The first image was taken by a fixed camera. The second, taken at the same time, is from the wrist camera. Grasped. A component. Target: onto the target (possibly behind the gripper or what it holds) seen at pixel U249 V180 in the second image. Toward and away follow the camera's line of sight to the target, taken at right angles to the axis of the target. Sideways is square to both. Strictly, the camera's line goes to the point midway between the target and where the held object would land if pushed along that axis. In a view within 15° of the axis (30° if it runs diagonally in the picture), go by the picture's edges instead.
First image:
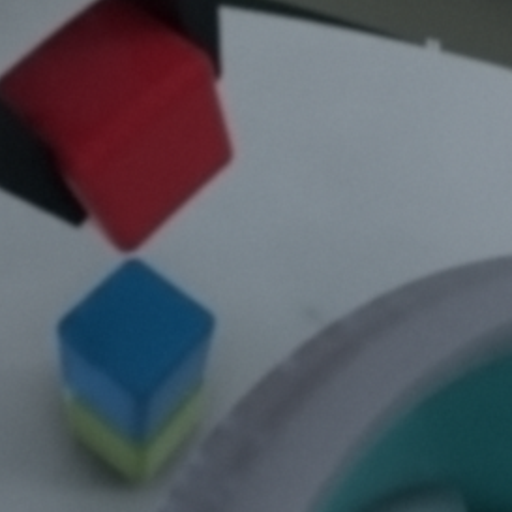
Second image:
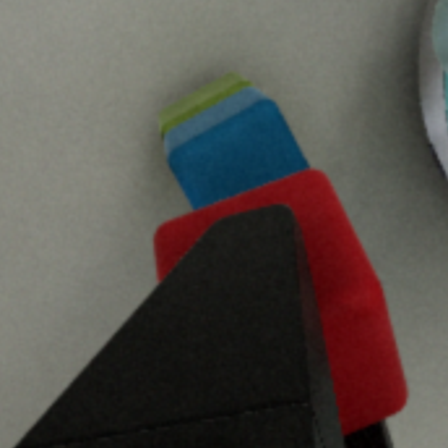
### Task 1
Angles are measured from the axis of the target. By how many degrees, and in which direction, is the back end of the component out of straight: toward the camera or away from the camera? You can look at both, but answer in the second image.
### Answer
21.4°, away from the camera
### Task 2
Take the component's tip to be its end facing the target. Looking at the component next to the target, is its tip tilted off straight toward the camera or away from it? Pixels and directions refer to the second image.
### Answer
Its tip is tilted off toward the camera.
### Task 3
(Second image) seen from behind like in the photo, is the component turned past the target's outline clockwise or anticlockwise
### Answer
clockwise
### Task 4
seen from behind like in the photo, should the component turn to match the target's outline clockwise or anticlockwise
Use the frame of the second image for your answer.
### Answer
anticlockwise
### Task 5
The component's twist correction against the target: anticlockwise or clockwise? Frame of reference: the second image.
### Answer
The twist correction is anticlockwise.
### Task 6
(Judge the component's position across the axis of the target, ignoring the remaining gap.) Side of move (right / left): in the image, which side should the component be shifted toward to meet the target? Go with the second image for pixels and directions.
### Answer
Right
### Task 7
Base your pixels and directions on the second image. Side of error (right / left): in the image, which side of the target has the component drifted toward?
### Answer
Left
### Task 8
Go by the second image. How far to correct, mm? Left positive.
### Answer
-4.4 mm
